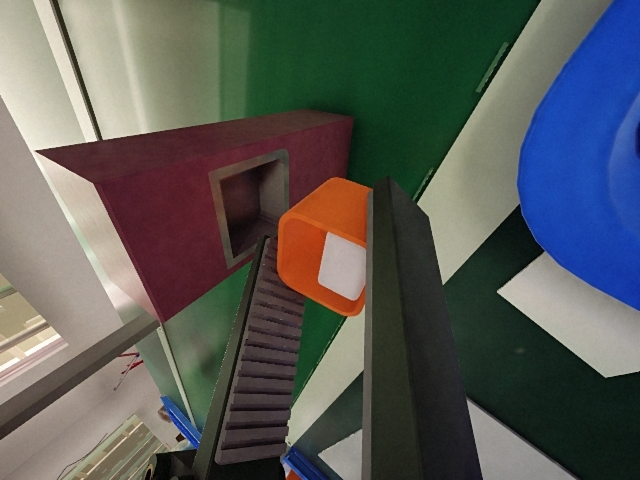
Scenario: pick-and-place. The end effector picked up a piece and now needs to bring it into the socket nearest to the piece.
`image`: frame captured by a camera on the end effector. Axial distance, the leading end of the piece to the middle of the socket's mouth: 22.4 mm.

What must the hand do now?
Swing the piece's rear end 7° nearer to the camera, pivoting on its leading end. Then guide it straight in.
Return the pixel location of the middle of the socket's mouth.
(258, 206)
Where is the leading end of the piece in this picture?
(302, 224)
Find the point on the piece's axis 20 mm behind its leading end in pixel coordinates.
(350, 245)
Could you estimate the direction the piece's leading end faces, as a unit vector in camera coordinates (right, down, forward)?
[-0.87, -0.39, 0.28]
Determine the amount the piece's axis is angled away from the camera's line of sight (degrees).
69°
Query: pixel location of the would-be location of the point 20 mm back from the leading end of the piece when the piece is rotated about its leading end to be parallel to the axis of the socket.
(349, 243)
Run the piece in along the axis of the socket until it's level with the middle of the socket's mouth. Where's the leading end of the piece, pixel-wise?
(258, 206)
